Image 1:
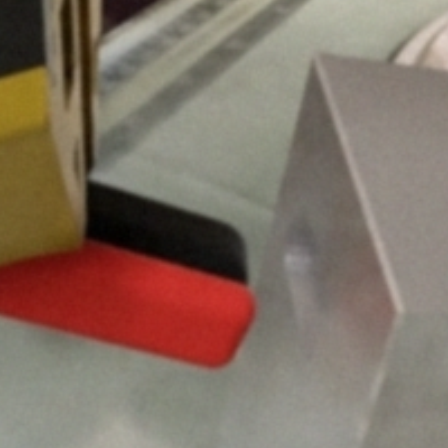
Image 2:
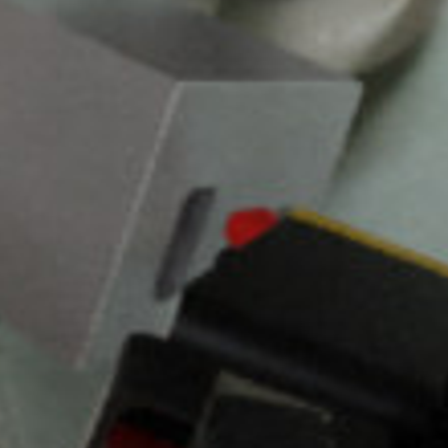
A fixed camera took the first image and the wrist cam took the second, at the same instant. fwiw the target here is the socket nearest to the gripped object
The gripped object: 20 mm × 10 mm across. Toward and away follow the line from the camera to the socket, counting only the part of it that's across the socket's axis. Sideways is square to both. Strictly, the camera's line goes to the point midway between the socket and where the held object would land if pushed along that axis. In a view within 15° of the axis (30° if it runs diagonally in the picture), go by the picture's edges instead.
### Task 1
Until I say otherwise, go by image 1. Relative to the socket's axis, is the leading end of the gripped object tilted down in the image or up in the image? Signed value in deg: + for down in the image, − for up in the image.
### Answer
14.7
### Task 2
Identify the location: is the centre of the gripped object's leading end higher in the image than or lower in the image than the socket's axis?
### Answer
Lower
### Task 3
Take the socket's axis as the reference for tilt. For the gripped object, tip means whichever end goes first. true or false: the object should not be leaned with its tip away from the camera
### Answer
true
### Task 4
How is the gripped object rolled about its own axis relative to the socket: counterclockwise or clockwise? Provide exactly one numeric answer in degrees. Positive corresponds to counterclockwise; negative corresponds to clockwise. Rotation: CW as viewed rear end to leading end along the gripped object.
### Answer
6.4
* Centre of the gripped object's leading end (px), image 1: (243, 299)
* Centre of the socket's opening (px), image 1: (304, 275)
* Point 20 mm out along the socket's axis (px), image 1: (119, 268)
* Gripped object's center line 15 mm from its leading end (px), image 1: (108, 260)
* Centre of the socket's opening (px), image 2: (183, 245)
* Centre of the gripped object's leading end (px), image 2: (226, 252)
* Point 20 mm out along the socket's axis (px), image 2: (284, 302)
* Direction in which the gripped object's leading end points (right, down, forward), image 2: [-0.62, -0.40, 0.67]
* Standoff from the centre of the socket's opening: 7 mm
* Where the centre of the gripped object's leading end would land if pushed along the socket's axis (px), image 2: (194, 234)
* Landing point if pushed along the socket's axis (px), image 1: (301, 300)
